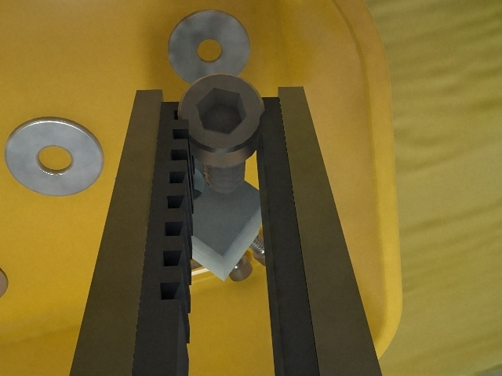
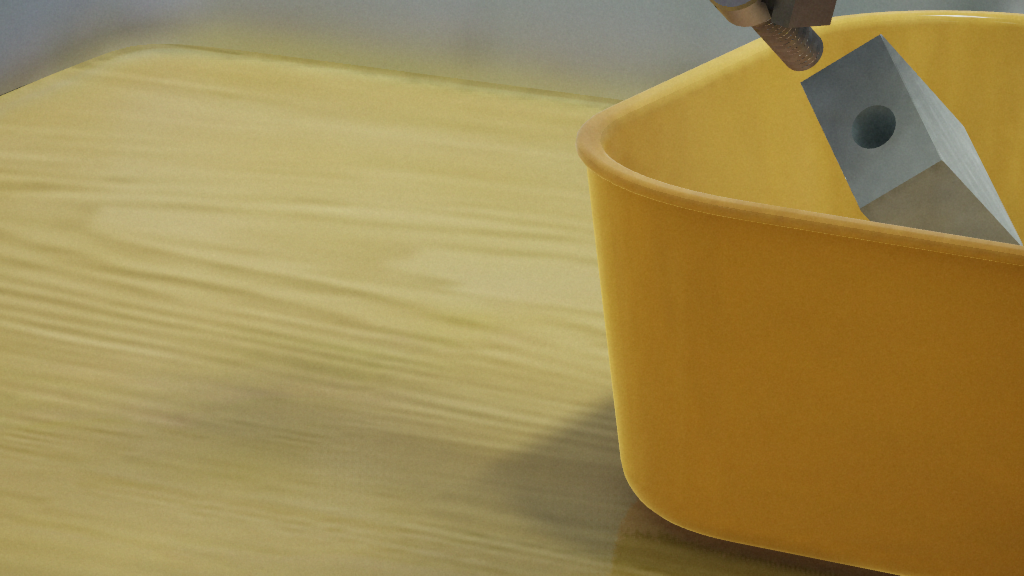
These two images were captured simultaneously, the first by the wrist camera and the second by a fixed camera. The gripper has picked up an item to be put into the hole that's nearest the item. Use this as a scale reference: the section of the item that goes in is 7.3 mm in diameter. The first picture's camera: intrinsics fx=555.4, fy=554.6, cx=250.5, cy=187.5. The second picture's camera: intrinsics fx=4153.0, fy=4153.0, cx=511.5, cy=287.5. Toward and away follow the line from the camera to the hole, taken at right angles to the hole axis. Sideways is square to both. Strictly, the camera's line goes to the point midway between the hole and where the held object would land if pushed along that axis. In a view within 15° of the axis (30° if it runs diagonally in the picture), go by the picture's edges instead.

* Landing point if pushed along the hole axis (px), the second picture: (843, 94)
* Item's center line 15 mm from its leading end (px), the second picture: (769, 14)
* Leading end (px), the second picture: (804, 52)
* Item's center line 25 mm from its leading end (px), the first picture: (221, 121)
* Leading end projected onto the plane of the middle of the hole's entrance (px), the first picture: (225, 199)
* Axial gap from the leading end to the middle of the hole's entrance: 17 mm
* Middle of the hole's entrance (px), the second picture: (873, 126)
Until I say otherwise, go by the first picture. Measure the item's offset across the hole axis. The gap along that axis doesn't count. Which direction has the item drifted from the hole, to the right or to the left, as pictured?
It has drifted to the right.
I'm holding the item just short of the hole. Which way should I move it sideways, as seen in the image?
Left.
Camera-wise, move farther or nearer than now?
Farther
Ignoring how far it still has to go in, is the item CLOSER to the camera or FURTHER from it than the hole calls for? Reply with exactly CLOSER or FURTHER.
CLOSER
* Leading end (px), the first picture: (224, 174)
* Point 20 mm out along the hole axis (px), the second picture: (827, 77)
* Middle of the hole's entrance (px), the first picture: (185, 183)
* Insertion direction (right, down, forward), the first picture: [-0.04, 0.28, 0.96]
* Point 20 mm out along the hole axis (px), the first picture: (177, 151)
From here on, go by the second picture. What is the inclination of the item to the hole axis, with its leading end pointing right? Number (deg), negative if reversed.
-1
